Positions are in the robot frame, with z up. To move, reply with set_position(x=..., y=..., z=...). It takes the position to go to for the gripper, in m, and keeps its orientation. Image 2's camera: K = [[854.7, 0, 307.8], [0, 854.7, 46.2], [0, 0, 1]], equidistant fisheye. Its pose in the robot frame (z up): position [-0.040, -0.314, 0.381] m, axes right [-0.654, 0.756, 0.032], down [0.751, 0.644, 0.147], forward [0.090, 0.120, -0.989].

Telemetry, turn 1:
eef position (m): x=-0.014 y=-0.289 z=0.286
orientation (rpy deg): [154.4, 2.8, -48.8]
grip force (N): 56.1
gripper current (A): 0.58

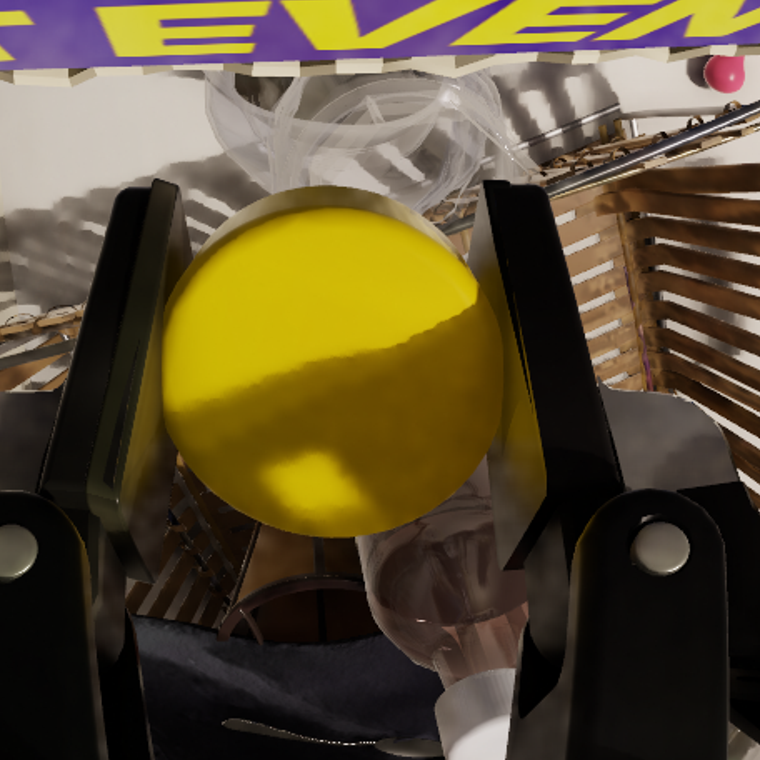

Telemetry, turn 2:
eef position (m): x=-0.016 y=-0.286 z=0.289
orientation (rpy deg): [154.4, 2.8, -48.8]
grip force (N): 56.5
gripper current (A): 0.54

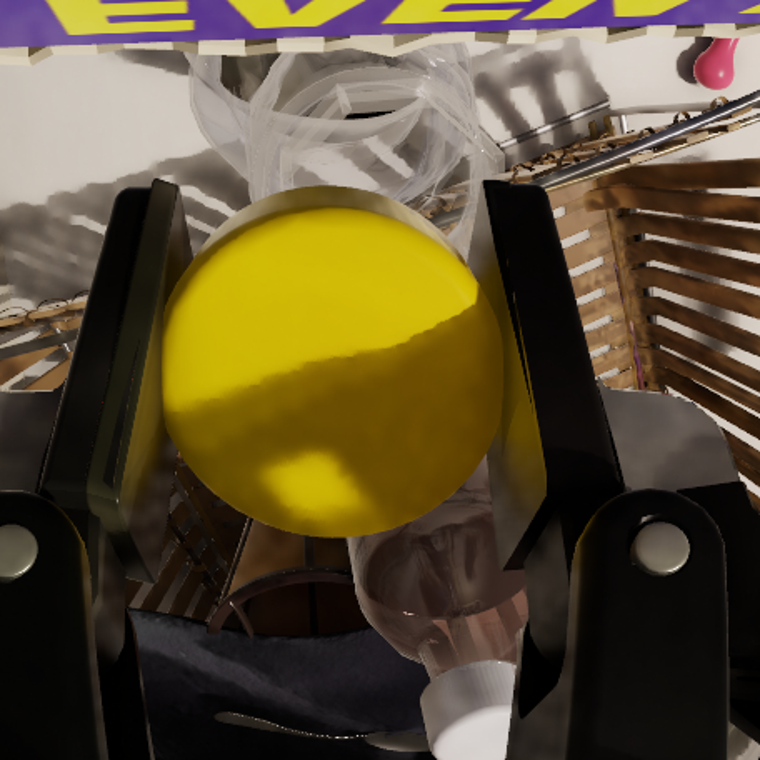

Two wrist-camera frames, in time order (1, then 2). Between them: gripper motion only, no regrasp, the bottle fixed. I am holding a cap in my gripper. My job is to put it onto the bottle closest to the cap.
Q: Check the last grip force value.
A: 56.5 N

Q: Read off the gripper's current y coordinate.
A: -0.286

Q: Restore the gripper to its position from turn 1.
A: set_position(x=-0.014, y=-0.289, z=0.286)

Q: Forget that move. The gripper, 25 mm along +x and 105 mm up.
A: set_position(x=0.009, y=-0.286, z=0.394)
